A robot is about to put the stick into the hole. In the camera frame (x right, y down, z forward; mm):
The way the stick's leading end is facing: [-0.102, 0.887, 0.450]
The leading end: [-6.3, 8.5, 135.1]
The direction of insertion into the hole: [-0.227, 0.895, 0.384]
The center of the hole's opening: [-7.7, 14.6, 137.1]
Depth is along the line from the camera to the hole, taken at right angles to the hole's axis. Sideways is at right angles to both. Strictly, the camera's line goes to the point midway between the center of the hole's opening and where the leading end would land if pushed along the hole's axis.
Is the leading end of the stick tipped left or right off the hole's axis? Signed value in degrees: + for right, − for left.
7

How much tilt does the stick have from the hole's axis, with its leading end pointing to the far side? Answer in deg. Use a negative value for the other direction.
4

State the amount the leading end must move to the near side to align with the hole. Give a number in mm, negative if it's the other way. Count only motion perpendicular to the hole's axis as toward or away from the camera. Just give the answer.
0.5
